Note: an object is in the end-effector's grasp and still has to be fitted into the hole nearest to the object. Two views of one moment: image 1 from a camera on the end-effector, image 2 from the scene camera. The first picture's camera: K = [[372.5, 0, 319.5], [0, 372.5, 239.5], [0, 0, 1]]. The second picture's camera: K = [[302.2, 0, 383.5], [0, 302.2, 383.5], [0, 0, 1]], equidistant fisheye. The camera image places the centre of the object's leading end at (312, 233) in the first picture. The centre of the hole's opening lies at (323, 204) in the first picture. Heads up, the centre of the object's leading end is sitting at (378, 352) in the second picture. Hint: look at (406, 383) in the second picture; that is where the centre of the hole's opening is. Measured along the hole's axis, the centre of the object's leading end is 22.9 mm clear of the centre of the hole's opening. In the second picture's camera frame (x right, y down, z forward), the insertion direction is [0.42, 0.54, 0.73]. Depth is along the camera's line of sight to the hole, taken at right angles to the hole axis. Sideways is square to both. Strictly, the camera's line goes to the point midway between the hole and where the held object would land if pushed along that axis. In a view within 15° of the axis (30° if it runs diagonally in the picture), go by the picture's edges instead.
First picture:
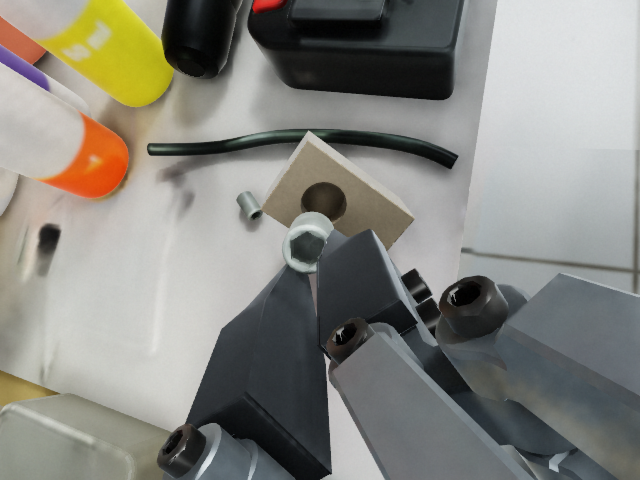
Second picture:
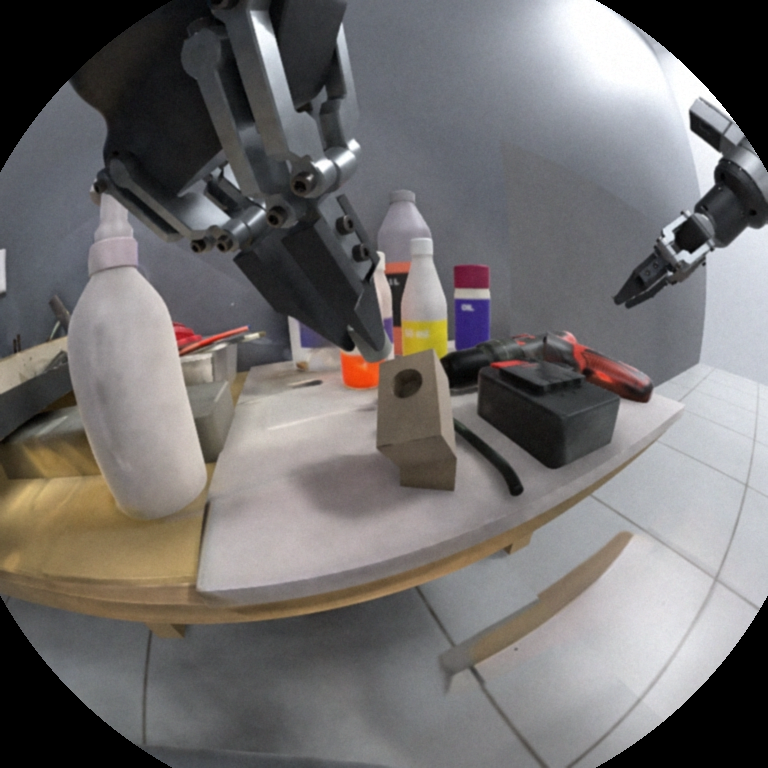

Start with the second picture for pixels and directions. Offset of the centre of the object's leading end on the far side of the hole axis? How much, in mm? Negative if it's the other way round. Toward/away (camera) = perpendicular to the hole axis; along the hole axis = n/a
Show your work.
The second picture: leading end at (378, 352), hole at (406, 383)
The first picture: leading end at (312, 233), hole at (323, 204)
Let g be the gap along the axis, d the offset away from the second picture's camera, and s the offset to the right in the second picture
s ≈ -2.6 mm
In the second picture it looks 17.7 mm out along the axis: 0.65 g + 0.76 d + 0.01 s = 17.7
In the first picture it looks -4.4 mm across the axis (right is positive): -0.96 d + 0.27 s = -4.4
Solving: g = 22.8 mm, d = 3.9 mm
Answer: +3.9
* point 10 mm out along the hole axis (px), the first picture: (324, 213)
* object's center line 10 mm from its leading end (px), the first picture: (309, 242)
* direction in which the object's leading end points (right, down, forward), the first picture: [0.05, -0.29, 0.96]
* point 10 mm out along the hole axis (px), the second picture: (398, 371)
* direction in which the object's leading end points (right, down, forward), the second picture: [0.37, 0.64, 0.67]
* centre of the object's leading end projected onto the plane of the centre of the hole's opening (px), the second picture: (398, 381)
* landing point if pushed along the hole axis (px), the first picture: (312, 209)
